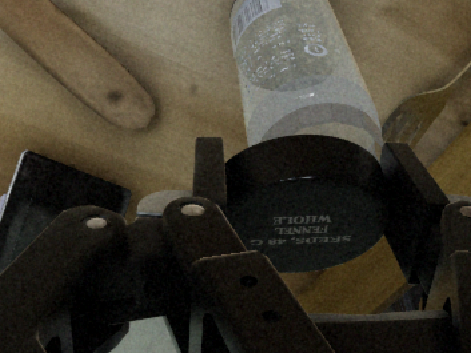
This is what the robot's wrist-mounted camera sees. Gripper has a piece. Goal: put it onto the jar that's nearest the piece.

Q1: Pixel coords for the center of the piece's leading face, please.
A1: (297, 190)
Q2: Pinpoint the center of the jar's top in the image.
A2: (323, 170)
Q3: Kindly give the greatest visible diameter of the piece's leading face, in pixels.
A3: 172
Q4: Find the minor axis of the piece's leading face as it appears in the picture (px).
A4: 101
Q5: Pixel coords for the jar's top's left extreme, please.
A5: (260, 186)
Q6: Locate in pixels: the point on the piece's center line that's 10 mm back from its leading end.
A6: (300, 221)
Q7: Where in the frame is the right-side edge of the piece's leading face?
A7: (383, 175)
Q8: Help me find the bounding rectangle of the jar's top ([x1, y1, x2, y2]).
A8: [259, 119, 386, 215]
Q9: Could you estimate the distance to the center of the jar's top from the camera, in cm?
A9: 19.9 cm
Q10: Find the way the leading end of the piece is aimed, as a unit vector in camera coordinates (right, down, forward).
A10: [0.05, -0.73, 0.68]
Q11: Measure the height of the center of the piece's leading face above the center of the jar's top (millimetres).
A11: 21
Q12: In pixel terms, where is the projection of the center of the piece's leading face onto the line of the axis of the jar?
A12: (336, 219)
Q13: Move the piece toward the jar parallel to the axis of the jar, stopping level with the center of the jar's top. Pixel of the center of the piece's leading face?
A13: (287, 141)
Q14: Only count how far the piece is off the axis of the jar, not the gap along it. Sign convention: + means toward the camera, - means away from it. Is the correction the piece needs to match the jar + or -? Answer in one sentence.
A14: The correction is -.
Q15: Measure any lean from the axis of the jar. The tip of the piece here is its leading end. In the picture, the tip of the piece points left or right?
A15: right
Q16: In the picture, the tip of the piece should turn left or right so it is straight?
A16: left
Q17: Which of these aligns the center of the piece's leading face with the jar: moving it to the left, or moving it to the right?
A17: right
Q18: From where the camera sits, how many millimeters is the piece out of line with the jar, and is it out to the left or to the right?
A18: 9 mm, to the left
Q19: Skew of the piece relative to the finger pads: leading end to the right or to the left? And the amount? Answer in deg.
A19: 0.4° right
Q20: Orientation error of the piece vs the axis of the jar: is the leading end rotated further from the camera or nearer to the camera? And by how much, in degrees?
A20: 9.2° nearer
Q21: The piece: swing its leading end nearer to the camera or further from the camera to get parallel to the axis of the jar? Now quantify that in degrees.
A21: 9.2° further
